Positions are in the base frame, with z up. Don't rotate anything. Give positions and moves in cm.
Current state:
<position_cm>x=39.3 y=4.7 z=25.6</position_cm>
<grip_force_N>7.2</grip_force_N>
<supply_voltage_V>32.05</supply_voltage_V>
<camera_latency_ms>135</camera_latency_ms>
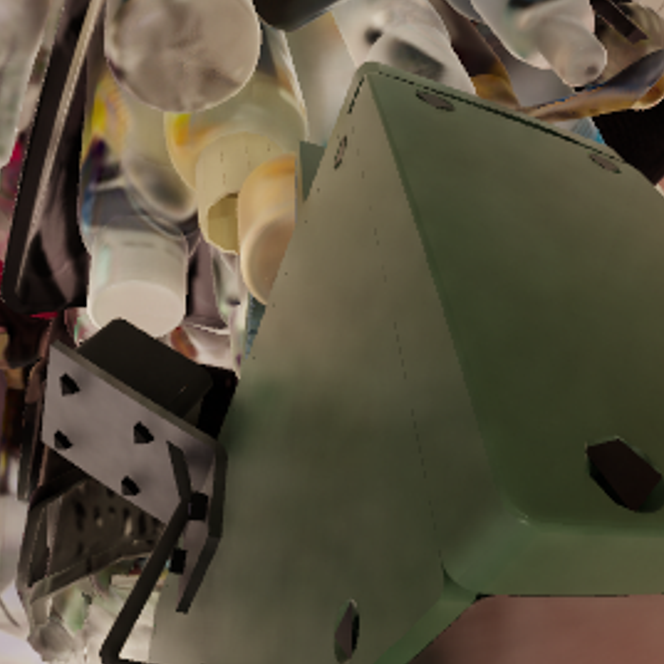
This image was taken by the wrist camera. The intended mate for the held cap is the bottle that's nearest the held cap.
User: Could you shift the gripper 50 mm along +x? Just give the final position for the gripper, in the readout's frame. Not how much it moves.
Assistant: x=44.3 y=4.7 z=25.6

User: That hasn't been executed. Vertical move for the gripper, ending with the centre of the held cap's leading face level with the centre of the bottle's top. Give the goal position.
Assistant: x=39.3 y=4.7 z=24.8
